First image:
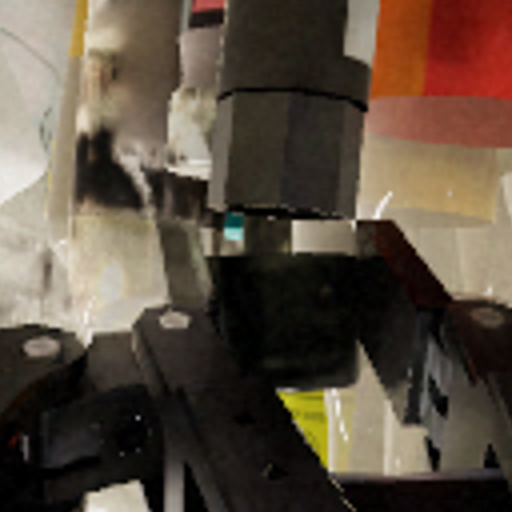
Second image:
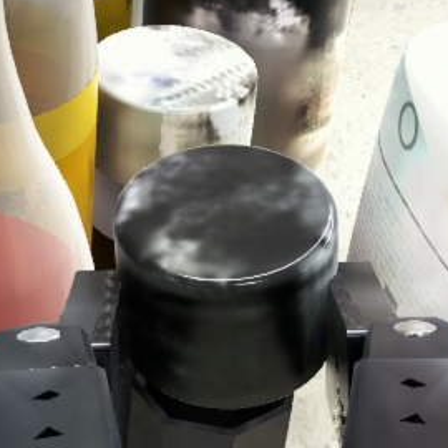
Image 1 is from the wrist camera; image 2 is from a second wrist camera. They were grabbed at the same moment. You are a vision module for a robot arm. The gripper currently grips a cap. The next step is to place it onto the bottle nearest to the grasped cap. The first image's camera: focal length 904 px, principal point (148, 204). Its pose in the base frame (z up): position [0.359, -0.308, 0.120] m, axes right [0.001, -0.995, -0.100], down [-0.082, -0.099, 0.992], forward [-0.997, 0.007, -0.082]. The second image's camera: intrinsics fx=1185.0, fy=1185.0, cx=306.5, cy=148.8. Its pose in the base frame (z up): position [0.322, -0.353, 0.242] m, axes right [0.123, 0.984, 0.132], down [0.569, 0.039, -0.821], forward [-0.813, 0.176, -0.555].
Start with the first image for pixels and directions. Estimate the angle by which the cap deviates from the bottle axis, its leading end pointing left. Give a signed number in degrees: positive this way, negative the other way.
+7
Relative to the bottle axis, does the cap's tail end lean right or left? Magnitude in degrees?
Right, 7°
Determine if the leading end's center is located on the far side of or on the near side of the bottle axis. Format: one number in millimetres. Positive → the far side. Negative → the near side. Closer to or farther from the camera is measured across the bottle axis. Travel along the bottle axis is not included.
+0.3
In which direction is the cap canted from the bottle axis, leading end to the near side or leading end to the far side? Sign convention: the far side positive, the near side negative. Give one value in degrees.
+1
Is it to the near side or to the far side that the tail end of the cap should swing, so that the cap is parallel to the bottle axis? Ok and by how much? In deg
Far side, 1°
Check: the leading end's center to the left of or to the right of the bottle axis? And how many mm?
Left, 1.5 mm
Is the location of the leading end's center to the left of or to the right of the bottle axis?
Left
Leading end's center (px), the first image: (268, 257)
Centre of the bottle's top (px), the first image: (279, 213)
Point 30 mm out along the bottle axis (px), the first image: (266, 369)
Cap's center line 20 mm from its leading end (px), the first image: (272, 362)
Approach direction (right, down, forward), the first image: [0.10, -0.99, 0.08]
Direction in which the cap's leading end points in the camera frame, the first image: [-0.02, -0.99, 0.11]
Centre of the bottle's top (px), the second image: (215, 369)
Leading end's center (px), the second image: (229, 327)
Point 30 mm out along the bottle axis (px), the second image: (233, 223)
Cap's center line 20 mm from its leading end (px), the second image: (225, 231)
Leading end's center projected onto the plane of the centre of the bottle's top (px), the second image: (224, 367)
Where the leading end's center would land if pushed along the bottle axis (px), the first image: (271, 212)
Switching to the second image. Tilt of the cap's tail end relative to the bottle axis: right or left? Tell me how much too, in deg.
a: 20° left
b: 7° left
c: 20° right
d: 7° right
b
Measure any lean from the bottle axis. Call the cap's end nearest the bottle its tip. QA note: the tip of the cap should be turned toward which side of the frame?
Left
